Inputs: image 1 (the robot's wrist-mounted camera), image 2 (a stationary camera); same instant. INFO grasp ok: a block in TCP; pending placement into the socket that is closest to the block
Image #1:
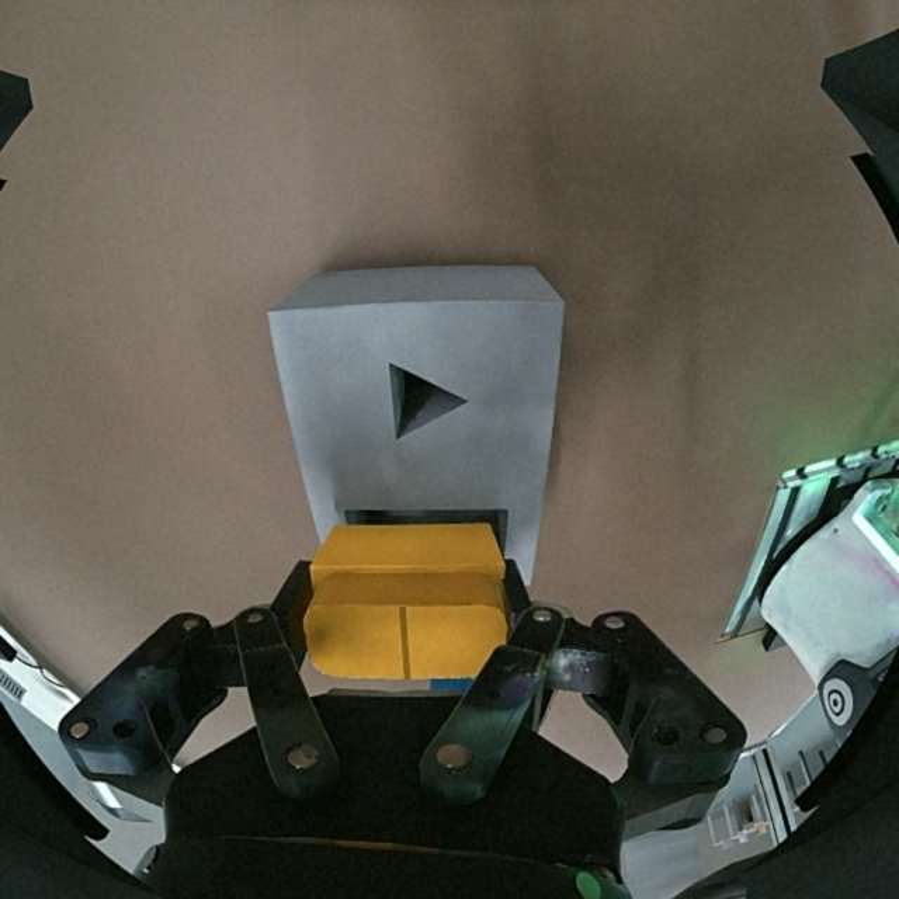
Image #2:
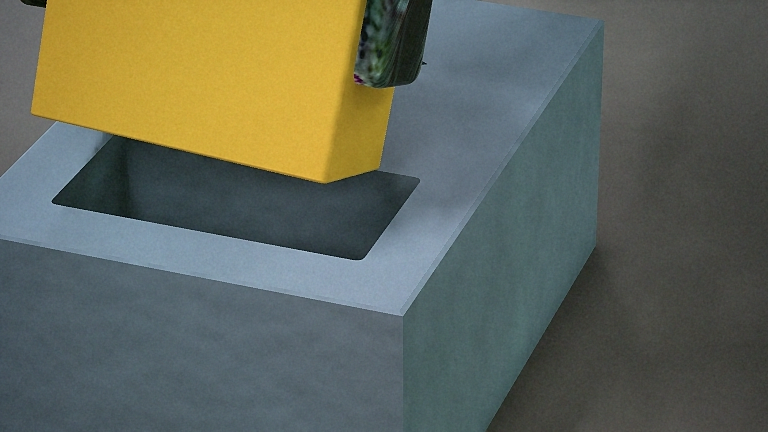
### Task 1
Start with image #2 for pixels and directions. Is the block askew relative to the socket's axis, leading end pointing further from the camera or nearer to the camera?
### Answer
Nearer

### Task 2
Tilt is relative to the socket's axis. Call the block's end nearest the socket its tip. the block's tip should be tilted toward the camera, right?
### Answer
no

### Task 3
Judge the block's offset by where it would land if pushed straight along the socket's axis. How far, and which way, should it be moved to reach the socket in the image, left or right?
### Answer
5.6 mm right

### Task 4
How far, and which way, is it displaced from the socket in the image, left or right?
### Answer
5.6 mm left

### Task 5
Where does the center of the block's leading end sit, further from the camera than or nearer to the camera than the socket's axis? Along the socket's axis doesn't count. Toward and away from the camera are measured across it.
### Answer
Further

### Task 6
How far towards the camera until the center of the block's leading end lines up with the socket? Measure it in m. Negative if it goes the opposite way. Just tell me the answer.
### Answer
0.0012

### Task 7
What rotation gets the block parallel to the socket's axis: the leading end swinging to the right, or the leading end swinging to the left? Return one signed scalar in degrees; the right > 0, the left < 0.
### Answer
11.7

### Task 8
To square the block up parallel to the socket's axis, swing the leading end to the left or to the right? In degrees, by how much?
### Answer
Right, 11.7 deg

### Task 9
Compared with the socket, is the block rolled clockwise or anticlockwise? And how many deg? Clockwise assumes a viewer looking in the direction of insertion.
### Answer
Clockwise, 0.9 deg

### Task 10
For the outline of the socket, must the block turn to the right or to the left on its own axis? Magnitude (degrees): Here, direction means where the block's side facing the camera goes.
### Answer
Right, 0.9 deg
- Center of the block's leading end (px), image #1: (412, 561)
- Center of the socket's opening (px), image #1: (427, 540)
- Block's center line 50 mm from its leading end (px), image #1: (406, 631)
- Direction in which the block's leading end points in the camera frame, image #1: [-0.04, -0.20, 0.98]
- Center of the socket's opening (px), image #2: (237, 190)
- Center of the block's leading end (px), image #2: (206, 142)
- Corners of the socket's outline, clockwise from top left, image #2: (122, 125), (422, 178), (361, 261), (48, 203)
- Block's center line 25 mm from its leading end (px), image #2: (227, 15)
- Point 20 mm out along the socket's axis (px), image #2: (233, 100)
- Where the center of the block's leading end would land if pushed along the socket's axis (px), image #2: (208, 188)
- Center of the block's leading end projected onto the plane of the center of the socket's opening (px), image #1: (414, 542)

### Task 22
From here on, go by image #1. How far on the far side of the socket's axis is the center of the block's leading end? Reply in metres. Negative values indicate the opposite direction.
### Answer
0.0018

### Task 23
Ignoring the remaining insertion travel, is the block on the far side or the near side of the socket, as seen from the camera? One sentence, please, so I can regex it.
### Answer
It is on the far side.
